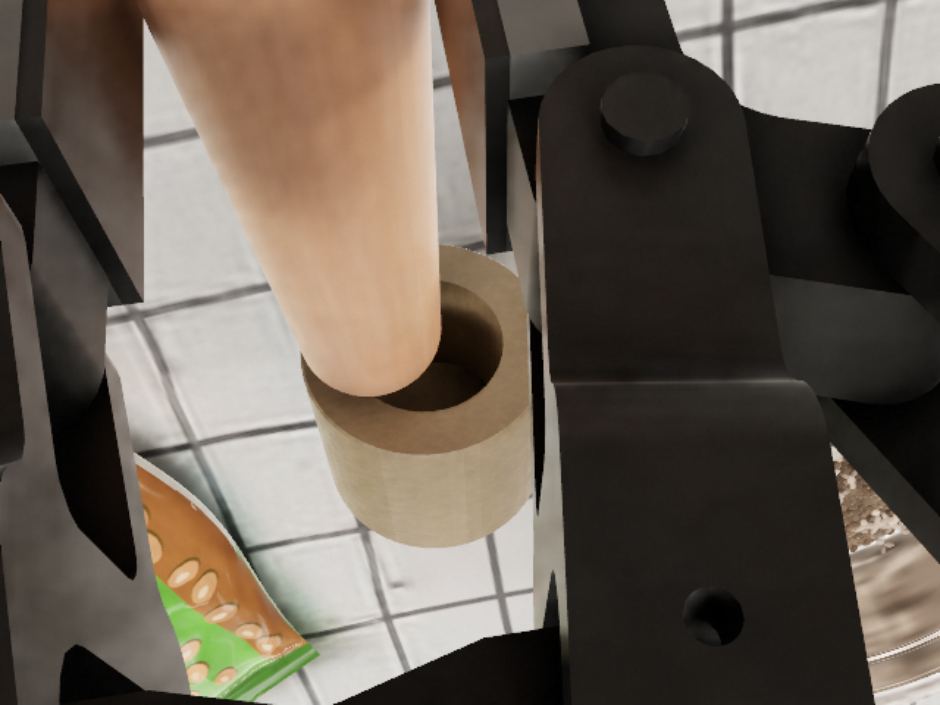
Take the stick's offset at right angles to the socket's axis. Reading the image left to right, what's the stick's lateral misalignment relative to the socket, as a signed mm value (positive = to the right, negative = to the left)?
-10 mm

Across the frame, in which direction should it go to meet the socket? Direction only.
right

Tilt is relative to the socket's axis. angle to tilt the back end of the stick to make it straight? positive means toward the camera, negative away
-15°

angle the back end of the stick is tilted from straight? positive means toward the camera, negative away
+15°
